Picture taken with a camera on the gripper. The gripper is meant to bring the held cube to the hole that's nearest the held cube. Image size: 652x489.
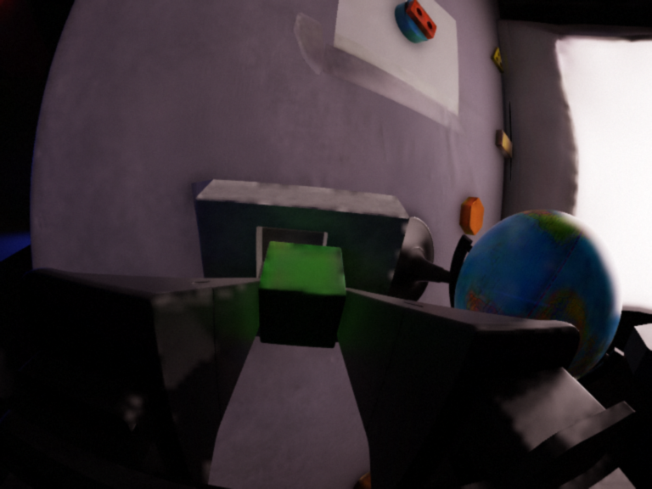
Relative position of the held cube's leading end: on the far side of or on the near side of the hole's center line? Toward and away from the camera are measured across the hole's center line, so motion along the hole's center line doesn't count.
Far side

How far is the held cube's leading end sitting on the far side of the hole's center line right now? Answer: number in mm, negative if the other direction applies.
2.4

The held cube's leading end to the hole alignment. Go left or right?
Left

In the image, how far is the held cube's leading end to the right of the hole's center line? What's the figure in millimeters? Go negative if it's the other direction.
5.6

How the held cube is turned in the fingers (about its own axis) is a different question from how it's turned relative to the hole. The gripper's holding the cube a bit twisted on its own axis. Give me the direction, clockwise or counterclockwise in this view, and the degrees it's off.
Counterclockwise, 1.8°

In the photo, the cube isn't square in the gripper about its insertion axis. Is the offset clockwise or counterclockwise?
Counterclockwise

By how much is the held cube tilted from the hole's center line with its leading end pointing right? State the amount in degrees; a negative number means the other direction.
0.2

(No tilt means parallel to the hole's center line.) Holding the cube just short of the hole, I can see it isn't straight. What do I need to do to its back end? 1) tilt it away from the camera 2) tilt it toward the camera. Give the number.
2

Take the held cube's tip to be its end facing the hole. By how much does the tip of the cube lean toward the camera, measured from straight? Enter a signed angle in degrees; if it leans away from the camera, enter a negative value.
2.1°

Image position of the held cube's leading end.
[302, 271]

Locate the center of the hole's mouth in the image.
[290, 259]

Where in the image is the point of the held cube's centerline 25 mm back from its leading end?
[299, 317]

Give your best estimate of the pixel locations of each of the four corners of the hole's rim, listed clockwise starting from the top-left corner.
[256, 226], [328, 232], [320, 288], [256, 282]

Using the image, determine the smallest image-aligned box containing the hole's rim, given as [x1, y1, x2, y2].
[256, 226, 328, 288]

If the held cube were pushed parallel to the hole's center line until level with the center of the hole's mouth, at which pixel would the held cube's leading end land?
[303, 265]
